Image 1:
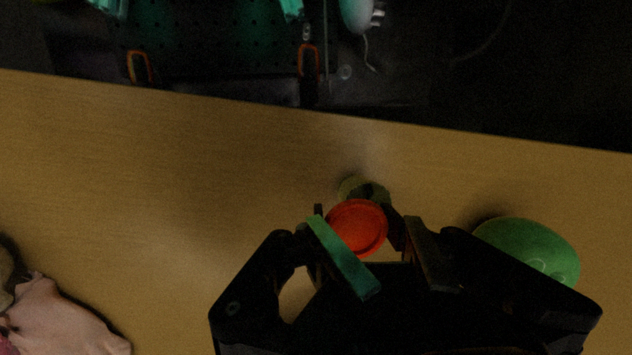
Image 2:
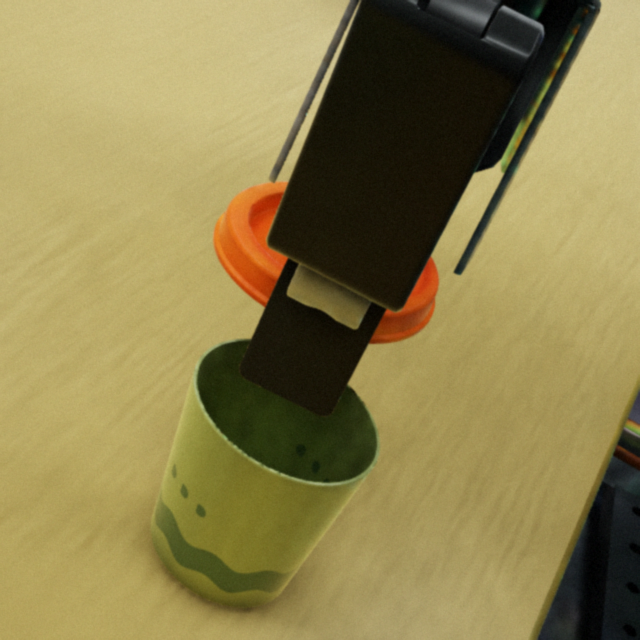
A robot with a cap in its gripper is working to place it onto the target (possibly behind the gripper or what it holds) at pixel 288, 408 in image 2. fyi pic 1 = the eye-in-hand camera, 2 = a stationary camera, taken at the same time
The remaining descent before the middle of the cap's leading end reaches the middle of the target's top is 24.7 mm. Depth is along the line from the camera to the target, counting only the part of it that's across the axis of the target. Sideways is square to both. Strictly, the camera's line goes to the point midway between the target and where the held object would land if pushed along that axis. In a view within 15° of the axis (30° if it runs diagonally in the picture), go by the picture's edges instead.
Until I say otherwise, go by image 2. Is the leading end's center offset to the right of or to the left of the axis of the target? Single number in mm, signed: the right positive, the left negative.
-7.7

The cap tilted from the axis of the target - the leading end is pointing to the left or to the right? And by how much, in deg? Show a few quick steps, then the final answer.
Leading end at (323, 271)
10 mm back along its center line: (338, 235)
If it were straight, that would be at (341, 236)
The difference has a component of 3.3 px to the left
At about 4.55 px/mm, that's 3.3 / 4.55 = 0.7 mm
Its tail end leans asin(0.7 / 10) = 4° that way, so its leading end points to the right
Answer: Right, 4 degrees

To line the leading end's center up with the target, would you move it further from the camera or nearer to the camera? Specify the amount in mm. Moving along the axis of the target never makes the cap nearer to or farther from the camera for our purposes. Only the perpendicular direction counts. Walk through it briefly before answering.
Image 2: leading end at (323, 271), target at (288, 408)
Image 1: leading end at (354, 227), target at (367, 206)
Let g be the gap along the axis, d the offset away from image 2's camera, and s the offset to the right in image 2
s ≈ -7.7 mm
In image 2 it looks 30.4 mm out along the axis: 0.81 g + 0.59 d + 0.01 s = 30.4
In image 1 it looks 7.5 mm out along the axis: 0.47 g - 0.53 d - 0.71 s = 7.5
Solving: g = 24.6 mm, d = 17.9 mm
Answer: Nearer, 17.9 mm
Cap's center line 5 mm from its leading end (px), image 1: (355, 231)
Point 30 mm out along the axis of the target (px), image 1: (379, 221)
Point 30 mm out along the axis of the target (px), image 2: (344, 307)
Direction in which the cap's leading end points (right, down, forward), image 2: [-0.33, 0.77, 0.54]
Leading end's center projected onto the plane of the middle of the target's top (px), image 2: (280, 352)
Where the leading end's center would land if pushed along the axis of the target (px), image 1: (348, 214)
